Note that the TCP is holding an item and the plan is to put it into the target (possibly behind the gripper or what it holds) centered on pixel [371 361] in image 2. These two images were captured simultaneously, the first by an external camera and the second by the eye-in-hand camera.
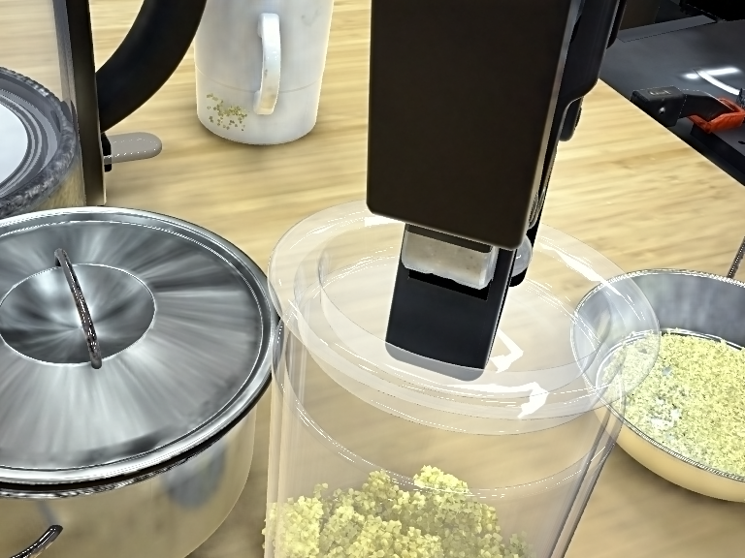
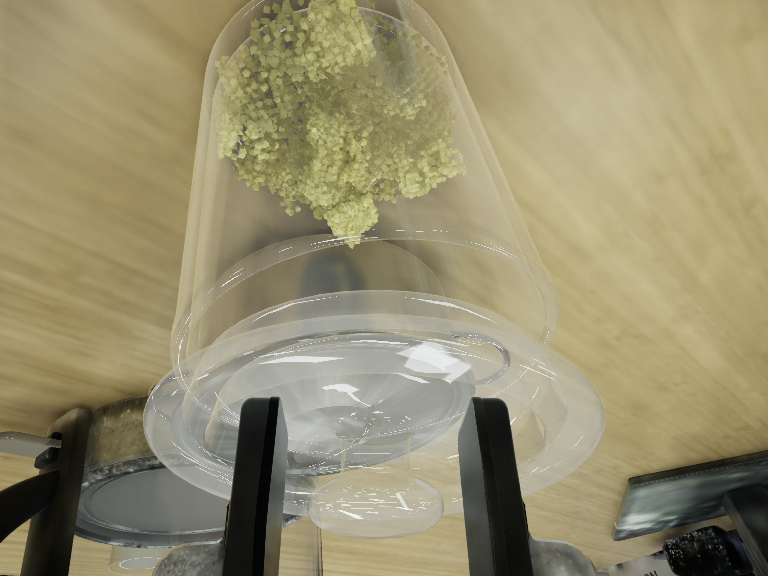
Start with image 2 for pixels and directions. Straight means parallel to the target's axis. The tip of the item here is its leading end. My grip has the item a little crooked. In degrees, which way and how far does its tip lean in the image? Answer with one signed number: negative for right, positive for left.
-7°
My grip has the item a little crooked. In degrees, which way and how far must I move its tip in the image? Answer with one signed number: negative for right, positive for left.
7°
